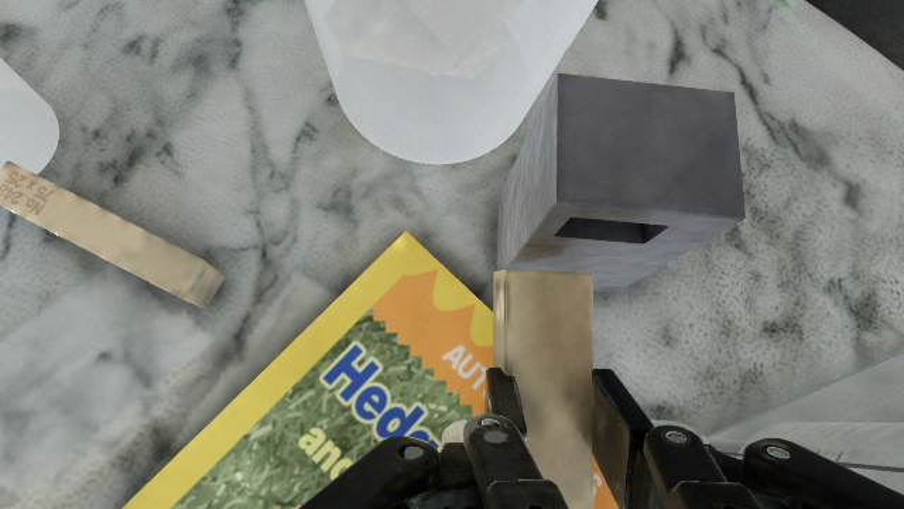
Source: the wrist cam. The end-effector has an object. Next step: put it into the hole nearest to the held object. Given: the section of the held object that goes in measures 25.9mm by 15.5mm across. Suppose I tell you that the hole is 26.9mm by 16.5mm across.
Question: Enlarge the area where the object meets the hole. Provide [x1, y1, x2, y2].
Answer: [360, 149, 720, 509]
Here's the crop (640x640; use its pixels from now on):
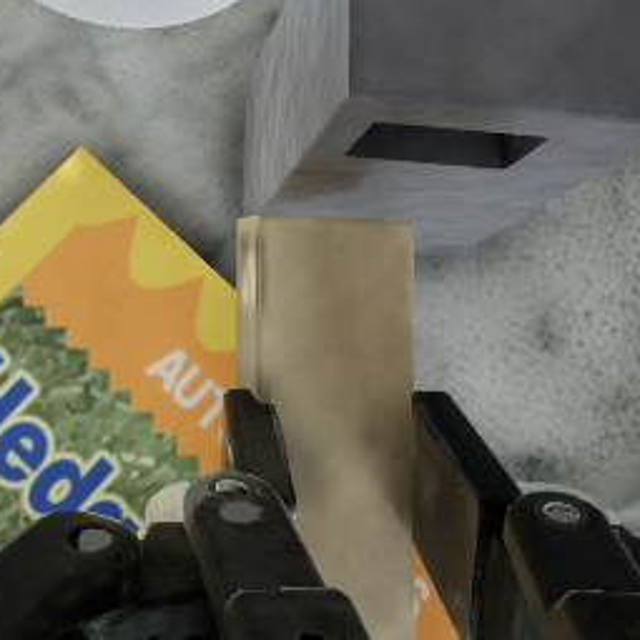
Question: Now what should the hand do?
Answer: Tilt the object's back end 14 degrees toward the camera, pivoting on its leading end. Roll it 4 degrees counterclockwise, as seen from its back end. Shift the object 18.8 mm right and 8.4 mm toward the camera. Then push it straight in.
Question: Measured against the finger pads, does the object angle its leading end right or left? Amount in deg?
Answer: 1 degree right
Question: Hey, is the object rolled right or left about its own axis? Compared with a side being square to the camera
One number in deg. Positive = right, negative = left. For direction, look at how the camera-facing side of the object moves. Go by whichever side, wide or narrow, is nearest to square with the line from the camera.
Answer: 17
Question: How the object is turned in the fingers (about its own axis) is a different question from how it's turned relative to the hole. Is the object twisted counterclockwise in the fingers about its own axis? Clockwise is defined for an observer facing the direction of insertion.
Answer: no
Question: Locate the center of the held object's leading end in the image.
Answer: [322, 219]
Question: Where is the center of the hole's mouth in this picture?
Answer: [442, 147]
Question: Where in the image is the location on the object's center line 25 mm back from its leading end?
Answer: [319, 373]
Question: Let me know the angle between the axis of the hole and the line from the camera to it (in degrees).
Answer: 71
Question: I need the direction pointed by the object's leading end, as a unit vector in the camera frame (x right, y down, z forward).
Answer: [0.02, -1.00, 0.05]
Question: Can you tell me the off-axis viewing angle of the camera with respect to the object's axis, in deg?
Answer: 89
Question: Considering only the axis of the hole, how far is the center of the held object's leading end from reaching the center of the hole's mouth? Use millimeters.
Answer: 9.3 mm
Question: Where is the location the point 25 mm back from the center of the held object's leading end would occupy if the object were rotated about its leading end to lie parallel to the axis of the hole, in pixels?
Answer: [319, 373]
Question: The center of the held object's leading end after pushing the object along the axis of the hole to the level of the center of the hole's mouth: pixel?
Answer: [322, 164]
